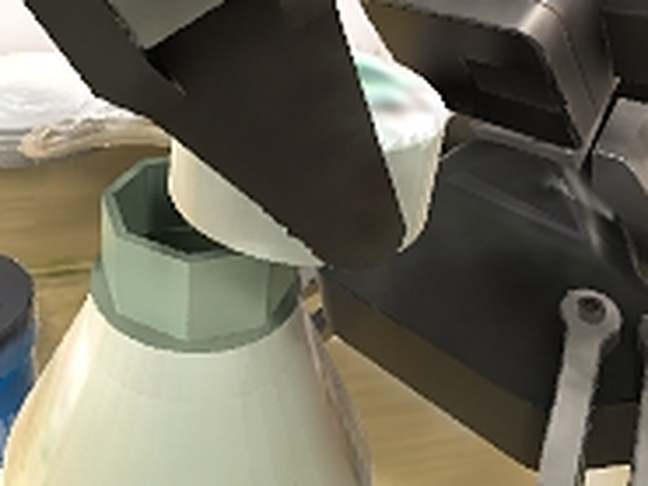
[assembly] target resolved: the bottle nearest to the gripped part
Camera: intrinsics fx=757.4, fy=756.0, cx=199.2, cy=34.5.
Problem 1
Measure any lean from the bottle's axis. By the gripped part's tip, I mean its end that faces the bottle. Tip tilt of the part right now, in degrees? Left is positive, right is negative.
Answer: +3°
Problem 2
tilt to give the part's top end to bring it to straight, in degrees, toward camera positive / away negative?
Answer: +2°
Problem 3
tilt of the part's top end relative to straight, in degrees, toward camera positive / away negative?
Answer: -2°
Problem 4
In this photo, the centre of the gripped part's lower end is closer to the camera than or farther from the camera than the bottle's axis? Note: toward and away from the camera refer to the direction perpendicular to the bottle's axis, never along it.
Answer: Closer
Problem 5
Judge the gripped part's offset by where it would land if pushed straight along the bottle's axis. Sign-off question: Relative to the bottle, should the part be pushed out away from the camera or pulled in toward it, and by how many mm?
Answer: Out away from the camera, 3.5 mm
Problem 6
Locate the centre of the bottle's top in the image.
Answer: (199, 199)
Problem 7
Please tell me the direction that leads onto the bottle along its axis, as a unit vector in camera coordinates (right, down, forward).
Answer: [-0.02, 0.93, 0.36]
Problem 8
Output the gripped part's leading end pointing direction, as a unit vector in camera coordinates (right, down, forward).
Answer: [-0.07, 0.94, 0.33]
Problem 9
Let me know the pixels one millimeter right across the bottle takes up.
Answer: 7.8
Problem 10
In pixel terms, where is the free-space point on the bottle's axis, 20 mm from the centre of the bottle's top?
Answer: (203, 54)
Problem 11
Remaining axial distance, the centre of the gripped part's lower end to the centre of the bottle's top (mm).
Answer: 4.0 mm
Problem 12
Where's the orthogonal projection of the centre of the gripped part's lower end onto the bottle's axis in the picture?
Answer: (200, 172)
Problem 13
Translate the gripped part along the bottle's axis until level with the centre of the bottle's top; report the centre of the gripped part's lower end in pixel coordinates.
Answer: (293, 221)
